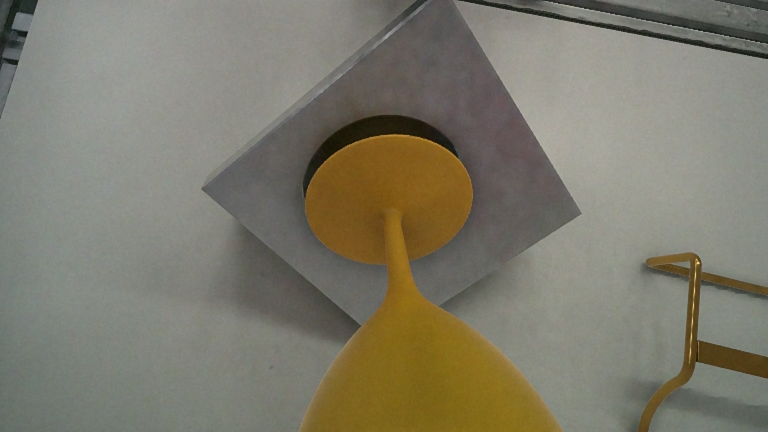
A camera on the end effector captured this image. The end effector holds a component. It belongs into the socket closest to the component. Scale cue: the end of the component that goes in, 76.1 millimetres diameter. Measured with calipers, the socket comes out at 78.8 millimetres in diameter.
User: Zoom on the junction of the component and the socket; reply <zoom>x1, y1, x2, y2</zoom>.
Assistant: <zoom>200, 2, 630, 432</zoom>
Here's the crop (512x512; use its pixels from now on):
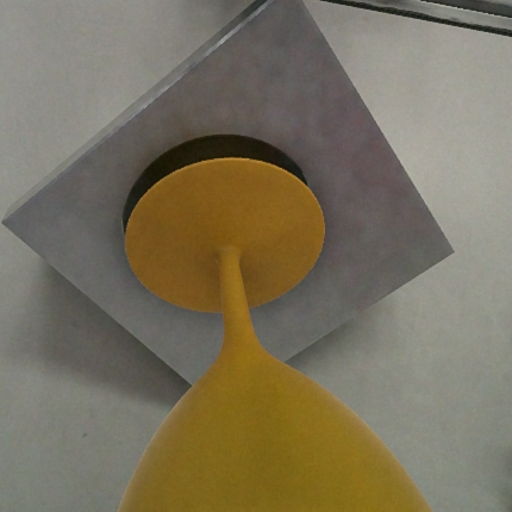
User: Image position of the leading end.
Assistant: (225, 242)
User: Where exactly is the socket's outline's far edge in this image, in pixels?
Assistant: (241, 305)
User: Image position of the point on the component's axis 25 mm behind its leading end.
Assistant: (232, 288)
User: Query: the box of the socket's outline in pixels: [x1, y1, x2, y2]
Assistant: [121, 134, 316, 308]
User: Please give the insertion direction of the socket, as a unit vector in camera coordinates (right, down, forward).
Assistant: [-0.12, -0.51, 0.85]
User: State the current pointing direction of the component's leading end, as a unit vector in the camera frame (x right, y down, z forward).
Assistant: [-0.09, -0.67, 0.74]
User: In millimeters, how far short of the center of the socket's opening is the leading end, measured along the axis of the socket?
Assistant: 11 mm
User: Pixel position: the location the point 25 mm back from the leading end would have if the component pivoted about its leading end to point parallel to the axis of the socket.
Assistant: (235, 278)
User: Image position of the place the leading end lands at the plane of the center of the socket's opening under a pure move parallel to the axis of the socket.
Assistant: (221, 229)
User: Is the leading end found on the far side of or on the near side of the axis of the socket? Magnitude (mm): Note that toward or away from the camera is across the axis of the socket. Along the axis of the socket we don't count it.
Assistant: 0 mm
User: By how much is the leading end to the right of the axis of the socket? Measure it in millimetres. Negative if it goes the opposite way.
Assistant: 0
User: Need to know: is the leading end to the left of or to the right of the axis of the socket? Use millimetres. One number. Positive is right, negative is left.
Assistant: 0
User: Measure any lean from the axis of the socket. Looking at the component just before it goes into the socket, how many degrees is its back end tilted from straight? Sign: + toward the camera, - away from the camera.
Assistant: -10°
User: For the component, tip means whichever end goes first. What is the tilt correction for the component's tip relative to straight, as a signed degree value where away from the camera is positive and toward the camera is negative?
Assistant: +10°
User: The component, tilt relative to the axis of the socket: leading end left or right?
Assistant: Right
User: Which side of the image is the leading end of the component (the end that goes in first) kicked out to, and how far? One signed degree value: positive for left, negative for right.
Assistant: -4°
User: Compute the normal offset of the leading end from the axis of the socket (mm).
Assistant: 0
